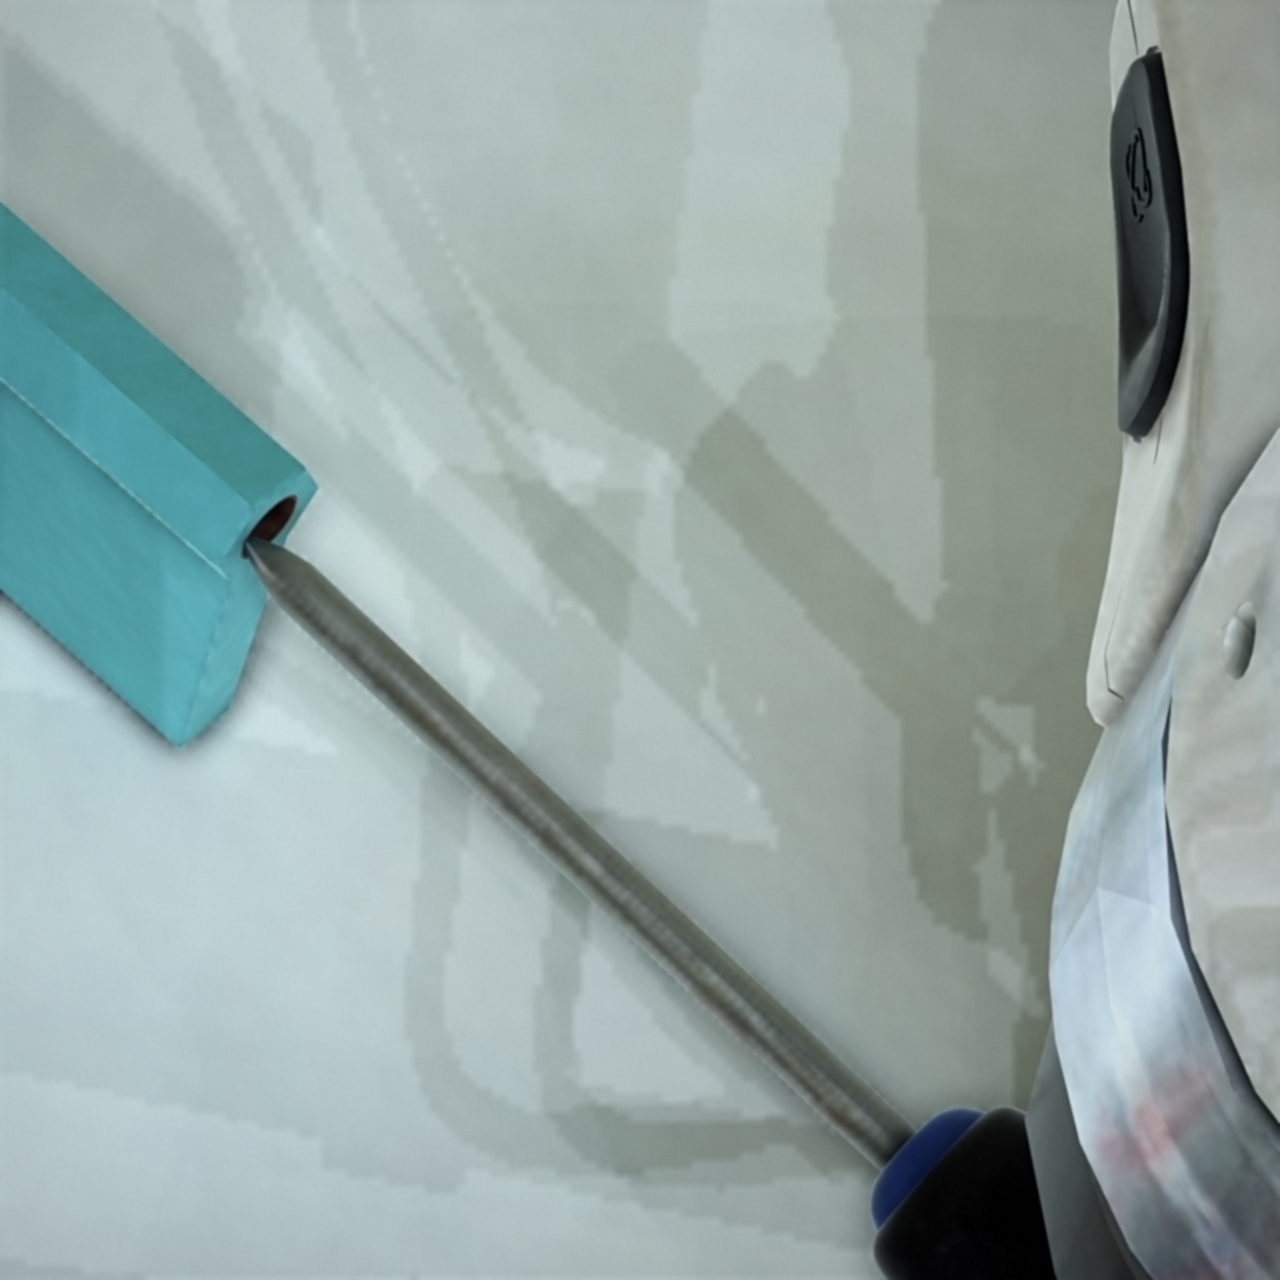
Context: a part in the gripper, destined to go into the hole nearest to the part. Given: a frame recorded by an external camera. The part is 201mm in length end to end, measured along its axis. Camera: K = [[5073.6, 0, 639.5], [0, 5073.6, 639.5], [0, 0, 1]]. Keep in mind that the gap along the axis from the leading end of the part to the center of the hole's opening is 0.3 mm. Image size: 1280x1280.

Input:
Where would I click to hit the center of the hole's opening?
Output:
[269, 526]

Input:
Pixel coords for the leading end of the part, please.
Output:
[247, 540]

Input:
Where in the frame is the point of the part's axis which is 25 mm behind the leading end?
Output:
[405, 685]

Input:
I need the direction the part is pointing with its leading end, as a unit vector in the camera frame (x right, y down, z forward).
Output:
[-0.73, -0.66, 0.15]

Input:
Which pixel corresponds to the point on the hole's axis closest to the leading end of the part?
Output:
[271, 528]

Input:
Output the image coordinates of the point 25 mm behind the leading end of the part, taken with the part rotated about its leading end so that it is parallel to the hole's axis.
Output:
[406, 680]

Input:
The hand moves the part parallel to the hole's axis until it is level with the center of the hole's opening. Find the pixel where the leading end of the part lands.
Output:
[245, 538]

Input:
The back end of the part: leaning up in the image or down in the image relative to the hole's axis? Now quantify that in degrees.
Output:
1.2° down

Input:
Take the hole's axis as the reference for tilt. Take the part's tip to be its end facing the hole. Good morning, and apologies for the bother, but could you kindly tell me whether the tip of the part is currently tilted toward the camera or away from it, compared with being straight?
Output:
Toward

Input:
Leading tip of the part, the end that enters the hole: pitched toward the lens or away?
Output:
Toward the lens

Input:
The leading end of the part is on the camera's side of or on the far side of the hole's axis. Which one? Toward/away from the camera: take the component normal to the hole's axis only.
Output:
camera's side

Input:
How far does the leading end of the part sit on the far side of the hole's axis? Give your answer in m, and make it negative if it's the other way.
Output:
-0.004

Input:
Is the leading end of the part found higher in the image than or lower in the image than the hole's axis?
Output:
lower

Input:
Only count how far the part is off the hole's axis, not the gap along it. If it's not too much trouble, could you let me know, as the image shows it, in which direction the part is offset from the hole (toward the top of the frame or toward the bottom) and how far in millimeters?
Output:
Toward the bottom of the frame, 3 mm
